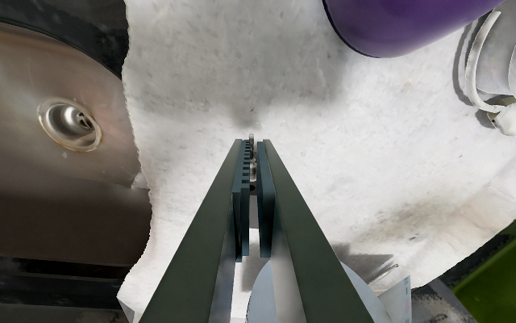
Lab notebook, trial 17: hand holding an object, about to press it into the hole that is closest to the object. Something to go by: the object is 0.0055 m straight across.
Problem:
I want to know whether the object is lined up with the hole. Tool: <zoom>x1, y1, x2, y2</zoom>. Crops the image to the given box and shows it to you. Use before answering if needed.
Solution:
<zoom>200, 100, 330, 230</zoom>
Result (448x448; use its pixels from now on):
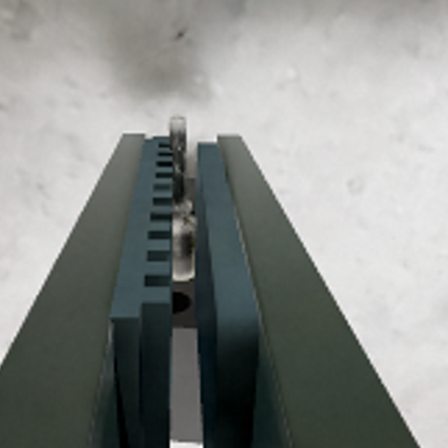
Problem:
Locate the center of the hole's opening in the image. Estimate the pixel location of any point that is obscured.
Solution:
[173, 302]
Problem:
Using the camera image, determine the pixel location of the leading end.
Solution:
[180, 271]
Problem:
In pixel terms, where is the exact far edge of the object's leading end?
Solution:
[180, 259]
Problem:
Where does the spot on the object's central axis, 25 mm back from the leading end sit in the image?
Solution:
[177, 130]
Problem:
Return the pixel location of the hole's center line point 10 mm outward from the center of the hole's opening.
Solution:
[169, 253]
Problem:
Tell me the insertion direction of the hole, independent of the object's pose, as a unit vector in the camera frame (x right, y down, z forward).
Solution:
[0.03, 0.89, 0.46]
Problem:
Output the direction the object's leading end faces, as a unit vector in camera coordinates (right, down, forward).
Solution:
[0.00, 0.79, 0.61]
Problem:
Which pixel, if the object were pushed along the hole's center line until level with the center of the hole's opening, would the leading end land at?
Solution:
[183, 326]
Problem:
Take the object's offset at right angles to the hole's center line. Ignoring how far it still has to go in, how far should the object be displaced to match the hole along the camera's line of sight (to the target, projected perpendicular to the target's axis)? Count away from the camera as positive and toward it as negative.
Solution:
+7.0 mm
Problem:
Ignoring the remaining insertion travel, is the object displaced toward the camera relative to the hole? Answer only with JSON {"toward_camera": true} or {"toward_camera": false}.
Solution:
{"toward_camera": true}
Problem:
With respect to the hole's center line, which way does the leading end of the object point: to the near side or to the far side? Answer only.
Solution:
far side
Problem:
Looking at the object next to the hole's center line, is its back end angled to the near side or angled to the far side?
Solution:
near side
